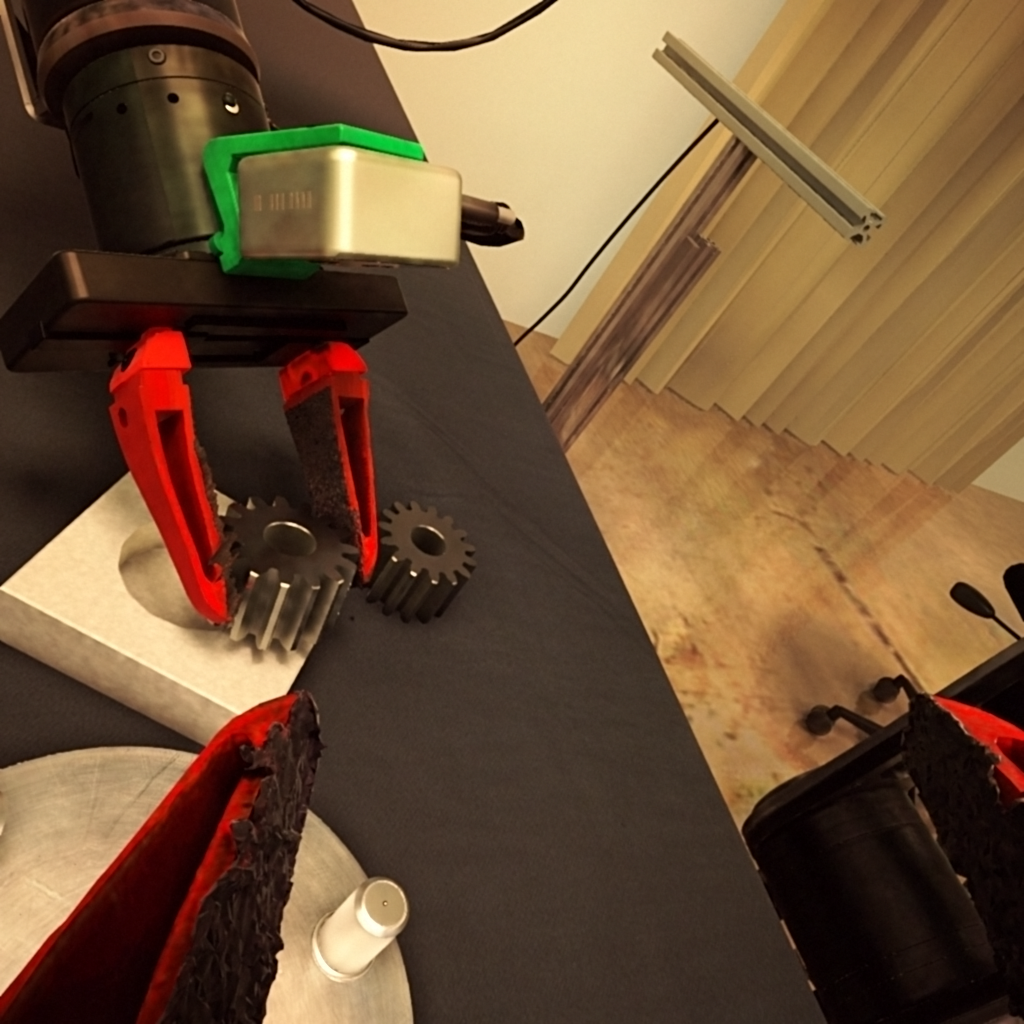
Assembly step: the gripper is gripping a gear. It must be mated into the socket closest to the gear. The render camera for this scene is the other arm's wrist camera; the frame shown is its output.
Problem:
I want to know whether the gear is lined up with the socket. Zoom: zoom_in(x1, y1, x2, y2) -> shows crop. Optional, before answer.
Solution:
zoom_in(0, 350, 490, 840)
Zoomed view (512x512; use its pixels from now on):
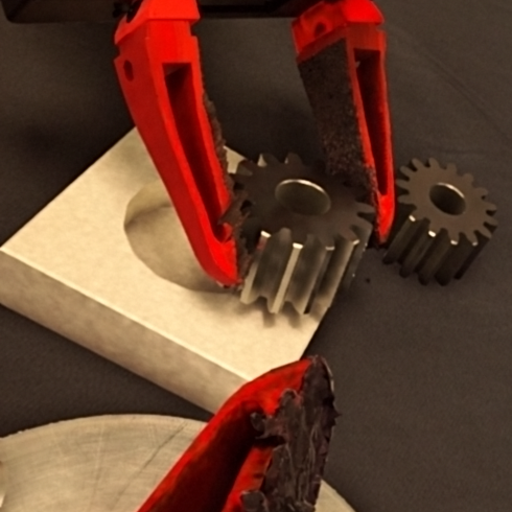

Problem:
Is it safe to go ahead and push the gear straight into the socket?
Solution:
Not yet. Swing the gear's rear end 7 deg right and 7 deg towards the camera, pivoting on its bottom. Shift the gear 23.2 mm left and 5.2 mm away from the camera. Then slide it straight in.
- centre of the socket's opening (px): x=205, y=231
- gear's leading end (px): x=280, y=263
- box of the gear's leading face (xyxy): [205, 216, 350, 315]
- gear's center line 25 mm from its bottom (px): x=302, y=198
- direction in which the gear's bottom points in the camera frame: [-0.40, 0.78, 0.48]
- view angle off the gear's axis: 50 deg
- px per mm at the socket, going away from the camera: 2.5
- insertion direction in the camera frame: [-0.50, 0.67, 0.55]
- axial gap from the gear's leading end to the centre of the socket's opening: 5.7 mm
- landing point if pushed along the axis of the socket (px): x=273, y=275
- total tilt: 10 deg
